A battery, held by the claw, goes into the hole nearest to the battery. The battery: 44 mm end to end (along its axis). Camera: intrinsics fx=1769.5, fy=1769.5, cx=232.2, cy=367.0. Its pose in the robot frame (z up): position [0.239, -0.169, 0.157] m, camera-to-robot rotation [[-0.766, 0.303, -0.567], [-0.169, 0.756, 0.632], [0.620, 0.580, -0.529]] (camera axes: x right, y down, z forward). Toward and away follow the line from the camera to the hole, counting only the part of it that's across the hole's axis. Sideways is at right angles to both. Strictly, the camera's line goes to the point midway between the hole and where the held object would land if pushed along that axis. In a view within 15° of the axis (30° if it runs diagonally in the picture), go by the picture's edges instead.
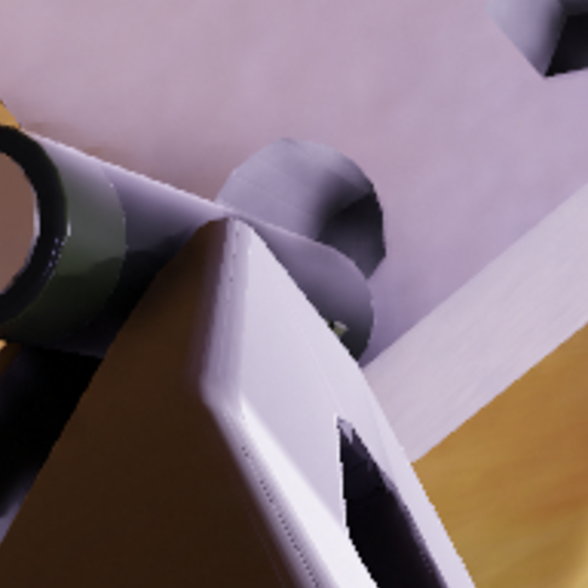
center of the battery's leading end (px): (314, 319)
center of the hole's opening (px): (296, 230)
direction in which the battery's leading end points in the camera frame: [0.42, 0.08, 0.90]
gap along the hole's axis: 1.6 mm
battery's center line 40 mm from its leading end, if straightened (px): (94, 247)
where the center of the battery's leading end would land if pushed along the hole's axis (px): (320, 321)
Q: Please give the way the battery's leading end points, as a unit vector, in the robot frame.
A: [-0.81, 0.56, -0.17]
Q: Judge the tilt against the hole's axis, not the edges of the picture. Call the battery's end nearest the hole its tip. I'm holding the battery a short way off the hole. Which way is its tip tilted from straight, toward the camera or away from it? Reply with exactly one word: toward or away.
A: toward
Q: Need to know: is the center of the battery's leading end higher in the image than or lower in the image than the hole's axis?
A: lower
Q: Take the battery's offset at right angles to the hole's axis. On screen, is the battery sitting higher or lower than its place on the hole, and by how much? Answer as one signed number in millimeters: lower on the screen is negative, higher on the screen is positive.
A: -5.4 mm
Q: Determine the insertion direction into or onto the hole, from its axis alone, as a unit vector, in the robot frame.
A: [-0.76, 0.59, -0.27]
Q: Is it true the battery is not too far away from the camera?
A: Yes
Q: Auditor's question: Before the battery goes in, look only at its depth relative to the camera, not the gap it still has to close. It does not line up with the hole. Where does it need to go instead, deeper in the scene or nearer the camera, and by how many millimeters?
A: Deeper in the scene, 4.2 mm
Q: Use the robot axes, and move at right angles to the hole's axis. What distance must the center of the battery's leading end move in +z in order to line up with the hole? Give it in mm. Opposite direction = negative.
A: -5.4
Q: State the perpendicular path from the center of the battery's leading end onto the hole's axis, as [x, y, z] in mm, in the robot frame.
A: [-1.3, -4.1, -5.4]
